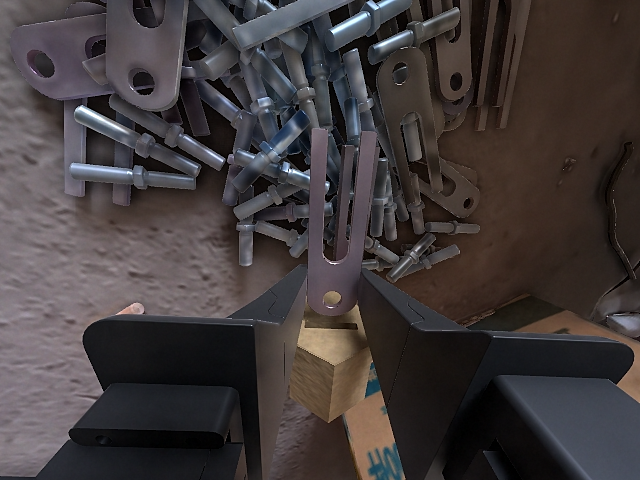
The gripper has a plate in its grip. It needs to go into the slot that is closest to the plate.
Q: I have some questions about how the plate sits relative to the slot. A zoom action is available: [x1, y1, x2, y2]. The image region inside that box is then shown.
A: [200, 130, 430, 360]
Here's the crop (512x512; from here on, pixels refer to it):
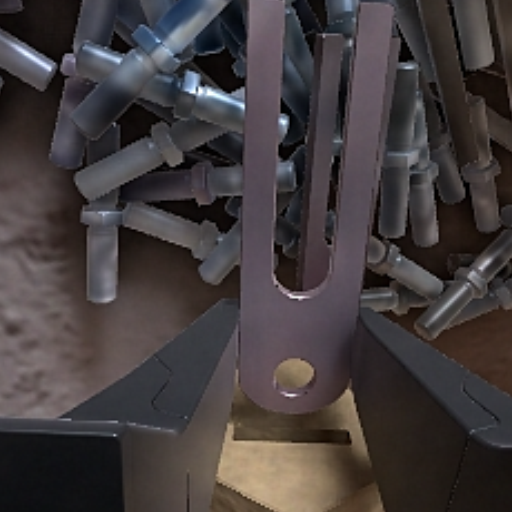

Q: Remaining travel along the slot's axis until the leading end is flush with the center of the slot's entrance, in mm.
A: 5.4 mm

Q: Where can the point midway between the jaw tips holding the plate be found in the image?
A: (285, 323)

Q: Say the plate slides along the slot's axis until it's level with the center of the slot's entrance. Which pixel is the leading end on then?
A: (289, 429)

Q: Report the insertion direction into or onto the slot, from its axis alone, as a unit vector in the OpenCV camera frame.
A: [-0.06, 0.94, 0.33]

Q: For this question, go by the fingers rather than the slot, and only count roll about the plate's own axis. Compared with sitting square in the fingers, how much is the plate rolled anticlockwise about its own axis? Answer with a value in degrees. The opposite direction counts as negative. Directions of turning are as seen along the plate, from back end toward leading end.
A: 0

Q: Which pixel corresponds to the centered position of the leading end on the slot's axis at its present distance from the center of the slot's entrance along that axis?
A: (293, 416)

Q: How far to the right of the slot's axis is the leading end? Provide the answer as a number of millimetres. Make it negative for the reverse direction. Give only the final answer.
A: -0.7

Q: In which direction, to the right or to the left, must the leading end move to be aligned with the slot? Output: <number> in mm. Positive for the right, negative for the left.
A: +0.7

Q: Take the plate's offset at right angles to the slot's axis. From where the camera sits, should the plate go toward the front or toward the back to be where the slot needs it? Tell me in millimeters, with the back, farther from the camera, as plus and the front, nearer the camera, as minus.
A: -1.9 mm

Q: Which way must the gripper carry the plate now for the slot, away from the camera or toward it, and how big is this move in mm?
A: Toward the camera, 1.9 mm.

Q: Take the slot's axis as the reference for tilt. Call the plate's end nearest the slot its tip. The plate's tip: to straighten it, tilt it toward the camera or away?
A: Away, by 2°.

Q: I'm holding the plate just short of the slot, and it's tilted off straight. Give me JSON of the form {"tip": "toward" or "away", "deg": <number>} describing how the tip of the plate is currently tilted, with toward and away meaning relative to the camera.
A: {"tip": "toward", "deg": 2}

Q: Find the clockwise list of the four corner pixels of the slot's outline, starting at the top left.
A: (233, 426), (348, 430), (352, 444), (232, 440)

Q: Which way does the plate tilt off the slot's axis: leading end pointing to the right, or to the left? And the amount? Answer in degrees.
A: 1 degree right

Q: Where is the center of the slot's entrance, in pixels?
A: (292, 435)

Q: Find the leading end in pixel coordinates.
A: (291, 410)

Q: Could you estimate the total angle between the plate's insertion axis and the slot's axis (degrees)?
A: 2
